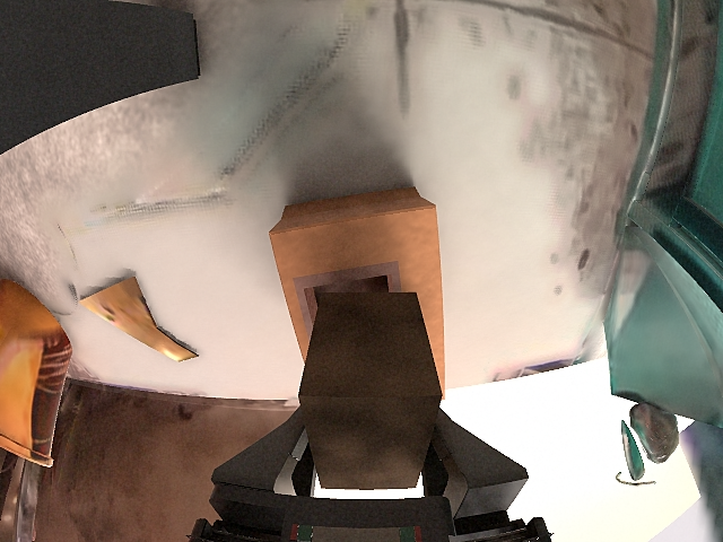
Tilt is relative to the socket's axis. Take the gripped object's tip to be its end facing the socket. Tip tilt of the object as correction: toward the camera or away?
As correction, the tip should be tilted 5.8° away from the camera.
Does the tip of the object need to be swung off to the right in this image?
No.
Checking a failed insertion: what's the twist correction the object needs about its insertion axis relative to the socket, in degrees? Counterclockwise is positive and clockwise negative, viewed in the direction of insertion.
8.2°
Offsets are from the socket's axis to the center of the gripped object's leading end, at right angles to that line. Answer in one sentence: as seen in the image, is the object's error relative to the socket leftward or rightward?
Its error is rightward.
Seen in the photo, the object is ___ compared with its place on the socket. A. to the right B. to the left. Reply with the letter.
A
